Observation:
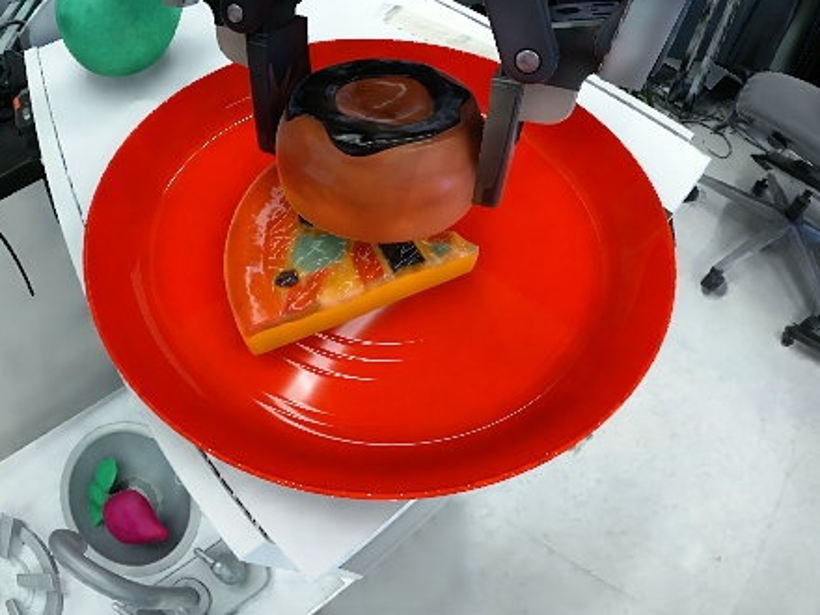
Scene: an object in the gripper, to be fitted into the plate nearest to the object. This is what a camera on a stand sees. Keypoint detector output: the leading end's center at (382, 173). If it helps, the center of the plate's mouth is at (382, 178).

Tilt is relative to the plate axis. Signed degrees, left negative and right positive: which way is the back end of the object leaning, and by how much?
-2°

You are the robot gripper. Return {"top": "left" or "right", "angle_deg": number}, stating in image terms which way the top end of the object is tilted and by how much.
{"top": "left", "angle_deg": 2}

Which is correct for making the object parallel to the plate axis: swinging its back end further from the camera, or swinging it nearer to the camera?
nearer

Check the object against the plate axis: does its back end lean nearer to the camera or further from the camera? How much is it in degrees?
further, 6°

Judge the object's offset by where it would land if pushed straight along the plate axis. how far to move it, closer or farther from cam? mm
farther, 2 mm

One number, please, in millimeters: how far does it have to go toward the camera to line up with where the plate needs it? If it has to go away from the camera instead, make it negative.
-2 mm

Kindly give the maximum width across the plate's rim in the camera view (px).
577 px

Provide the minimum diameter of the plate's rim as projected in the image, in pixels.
444 px

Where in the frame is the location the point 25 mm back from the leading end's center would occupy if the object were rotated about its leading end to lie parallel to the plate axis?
(388, 101)

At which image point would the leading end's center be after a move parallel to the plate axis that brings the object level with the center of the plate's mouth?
(382, 182)
